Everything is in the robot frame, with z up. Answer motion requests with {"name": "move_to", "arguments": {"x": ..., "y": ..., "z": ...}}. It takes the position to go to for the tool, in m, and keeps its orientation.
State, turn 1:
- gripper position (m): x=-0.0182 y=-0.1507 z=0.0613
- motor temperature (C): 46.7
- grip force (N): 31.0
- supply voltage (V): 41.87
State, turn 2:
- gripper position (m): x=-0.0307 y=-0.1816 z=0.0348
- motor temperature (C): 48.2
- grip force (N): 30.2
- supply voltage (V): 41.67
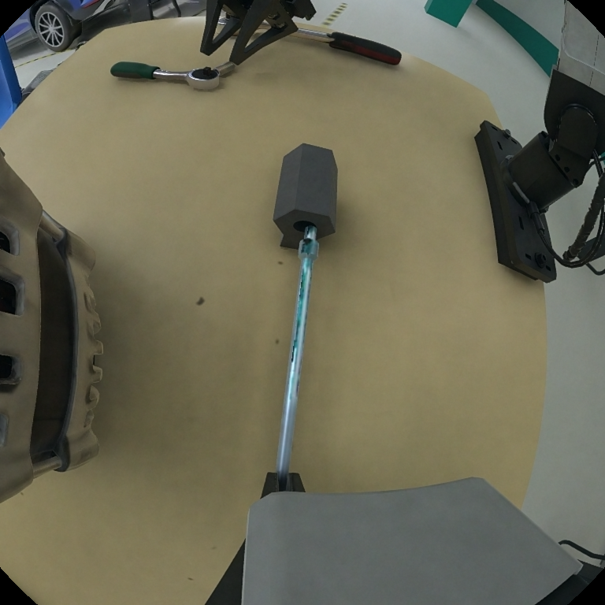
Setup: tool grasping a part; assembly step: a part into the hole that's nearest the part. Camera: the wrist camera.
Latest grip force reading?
30.2 N
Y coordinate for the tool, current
-0.1816
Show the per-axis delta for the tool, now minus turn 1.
x=-0.0125 y=-0.0309 z=-0.0265
